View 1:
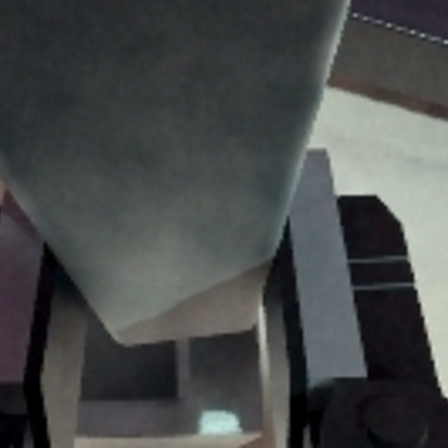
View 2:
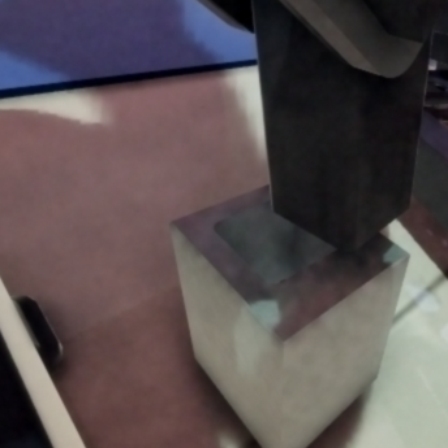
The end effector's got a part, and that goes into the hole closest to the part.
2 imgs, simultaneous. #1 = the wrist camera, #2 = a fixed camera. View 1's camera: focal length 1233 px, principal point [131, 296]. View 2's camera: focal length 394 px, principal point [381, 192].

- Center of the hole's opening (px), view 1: [115, 327]
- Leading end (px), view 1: [177, 266]
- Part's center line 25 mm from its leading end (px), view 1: [172, 233]
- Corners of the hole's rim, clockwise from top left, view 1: [41, 257], [186, 254], [191, 398], [43, 402]
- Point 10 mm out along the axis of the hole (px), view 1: [116, 317]
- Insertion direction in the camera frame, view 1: [-0.02, 0.18, 0.98]
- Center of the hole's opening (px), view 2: [284, 231]
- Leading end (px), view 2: [343, 207]
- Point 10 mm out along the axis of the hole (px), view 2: [285, 194]
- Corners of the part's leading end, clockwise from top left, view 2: [267, 209], [338, 171], [414, 205], [348, 256]
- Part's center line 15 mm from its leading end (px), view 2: [344, 140]
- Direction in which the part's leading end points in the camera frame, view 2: [-0.07, 0.84, 0.53]
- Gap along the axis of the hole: 8.9 mm
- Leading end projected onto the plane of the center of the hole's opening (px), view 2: [338, 239]
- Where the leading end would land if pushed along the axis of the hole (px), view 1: [173, 278]

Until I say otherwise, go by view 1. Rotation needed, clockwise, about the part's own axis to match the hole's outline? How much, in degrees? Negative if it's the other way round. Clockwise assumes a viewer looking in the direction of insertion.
5.2

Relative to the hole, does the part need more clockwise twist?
Yes.

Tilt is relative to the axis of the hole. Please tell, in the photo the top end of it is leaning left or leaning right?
left

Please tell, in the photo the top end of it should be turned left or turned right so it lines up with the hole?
right

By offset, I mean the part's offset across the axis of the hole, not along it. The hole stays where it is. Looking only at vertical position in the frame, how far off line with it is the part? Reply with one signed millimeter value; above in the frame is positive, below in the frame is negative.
+7.7 mm

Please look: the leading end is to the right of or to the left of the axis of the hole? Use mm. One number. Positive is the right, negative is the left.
9.0

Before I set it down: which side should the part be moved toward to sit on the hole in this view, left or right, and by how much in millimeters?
Left, 9.0 millimeters

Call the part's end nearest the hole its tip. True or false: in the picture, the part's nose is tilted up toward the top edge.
True

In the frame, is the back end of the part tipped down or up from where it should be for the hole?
down
